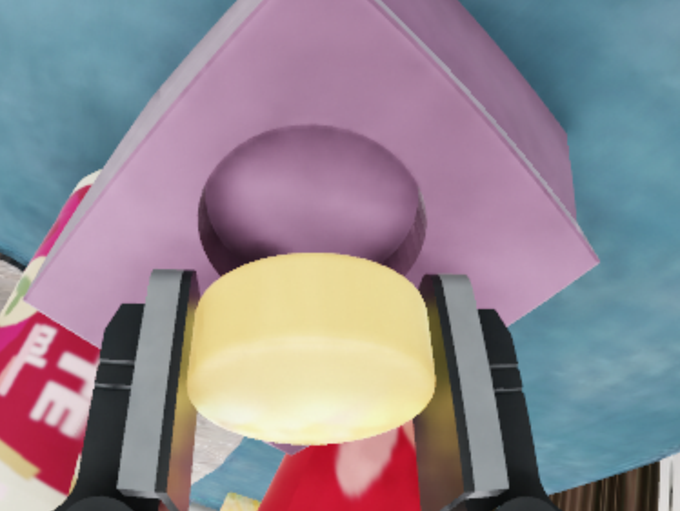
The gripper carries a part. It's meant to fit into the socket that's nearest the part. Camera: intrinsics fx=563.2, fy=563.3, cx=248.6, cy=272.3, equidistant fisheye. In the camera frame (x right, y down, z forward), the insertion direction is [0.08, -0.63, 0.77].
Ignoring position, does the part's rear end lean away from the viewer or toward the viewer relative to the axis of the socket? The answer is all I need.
Away
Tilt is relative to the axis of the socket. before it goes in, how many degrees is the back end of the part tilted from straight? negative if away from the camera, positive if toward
-14°
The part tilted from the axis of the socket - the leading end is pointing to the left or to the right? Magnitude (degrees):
1 degree left
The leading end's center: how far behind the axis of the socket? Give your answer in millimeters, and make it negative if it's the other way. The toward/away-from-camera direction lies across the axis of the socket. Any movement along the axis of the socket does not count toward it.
4
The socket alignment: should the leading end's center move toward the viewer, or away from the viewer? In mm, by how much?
4 mm toward
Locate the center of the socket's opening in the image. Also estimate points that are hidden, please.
[312, 229]
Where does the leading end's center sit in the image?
[312, 315]
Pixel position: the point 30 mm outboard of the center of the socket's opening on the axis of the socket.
[313, 344]
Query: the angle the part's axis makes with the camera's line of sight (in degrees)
58
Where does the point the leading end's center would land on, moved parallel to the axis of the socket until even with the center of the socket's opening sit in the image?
[312, 246]
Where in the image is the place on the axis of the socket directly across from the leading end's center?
[313, 298]
